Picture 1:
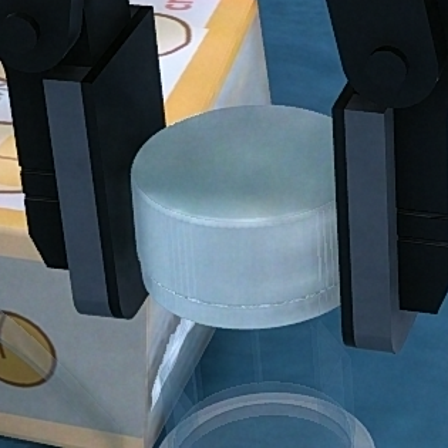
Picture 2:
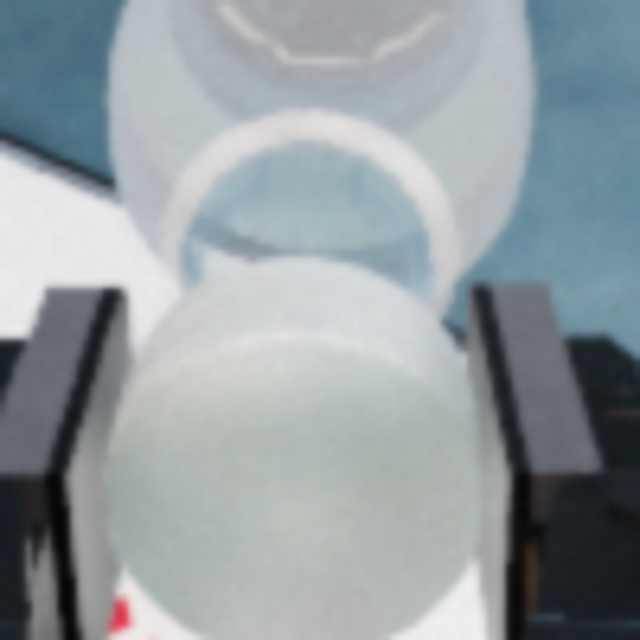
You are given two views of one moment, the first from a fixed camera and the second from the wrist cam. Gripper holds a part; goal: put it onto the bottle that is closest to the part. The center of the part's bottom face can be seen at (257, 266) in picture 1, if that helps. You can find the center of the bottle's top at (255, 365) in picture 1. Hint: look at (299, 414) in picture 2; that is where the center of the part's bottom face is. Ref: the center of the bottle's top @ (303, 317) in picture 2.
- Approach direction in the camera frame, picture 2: [-0.02, -0.27, 0.96]
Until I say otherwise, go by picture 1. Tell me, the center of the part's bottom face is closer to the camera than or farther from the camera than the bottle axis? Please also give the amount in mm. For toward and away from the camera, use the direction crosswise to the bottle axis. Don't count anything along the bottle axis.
Farther, 3.4 mm
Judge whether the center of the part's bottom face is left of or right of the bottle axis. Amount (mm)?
Right, 1.4 mm
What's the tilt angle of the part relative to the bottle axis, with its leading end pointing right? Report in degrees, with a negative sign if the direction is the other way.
-1.1
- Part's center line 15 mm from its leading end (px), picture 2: (294, 499)
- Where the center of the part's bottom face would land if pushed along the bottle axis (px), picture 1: (264, 349)
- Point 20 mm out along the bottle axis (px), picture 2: (298, 404)
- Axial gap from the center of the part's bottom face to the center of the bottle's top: 13.9 mm
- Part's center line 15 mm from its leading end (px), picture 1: (250, 169)
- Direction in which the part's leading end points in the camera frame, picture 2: [-0.02, -0.32, 0.95]
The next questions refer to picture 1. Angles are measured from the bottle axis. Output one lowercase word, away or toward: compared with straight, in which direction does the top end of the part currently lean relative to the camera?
away
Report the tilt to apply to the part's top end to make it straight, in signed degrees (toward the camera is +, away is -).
+2.8°
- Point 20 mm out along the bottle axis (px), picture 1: (244, 244)
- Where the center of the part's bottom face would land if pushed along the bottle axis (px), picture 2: (303, 353)
